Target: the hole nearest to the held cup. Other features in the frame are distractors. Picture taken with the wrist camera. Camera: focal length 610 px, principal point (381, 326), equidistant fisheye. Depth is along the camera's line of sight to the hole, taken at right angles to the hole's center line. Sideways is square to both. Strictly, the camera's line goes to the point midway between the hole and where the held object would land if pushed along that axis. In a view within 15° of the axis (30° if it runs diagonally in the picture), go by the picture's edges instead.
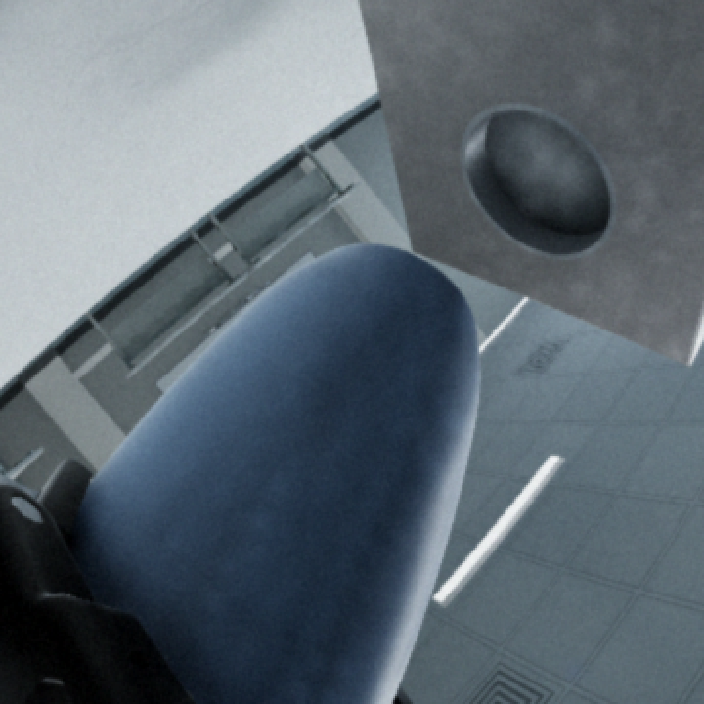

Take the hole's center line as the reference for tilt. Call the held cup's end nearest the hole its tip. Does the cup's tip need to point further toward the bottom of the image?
Yes
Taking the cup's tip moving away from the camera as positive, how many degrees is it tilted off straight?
12.1°
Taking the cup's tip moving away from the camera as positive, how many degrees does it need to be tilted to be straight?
-12.1°
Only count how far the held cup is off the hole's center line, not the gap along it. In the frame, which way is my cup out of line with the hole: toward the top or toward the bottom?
top
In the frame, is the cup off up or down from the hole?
up
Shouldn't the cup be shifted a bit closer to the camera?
No
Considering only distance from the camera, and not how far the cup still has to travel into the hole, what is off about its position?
It is too close to the camera
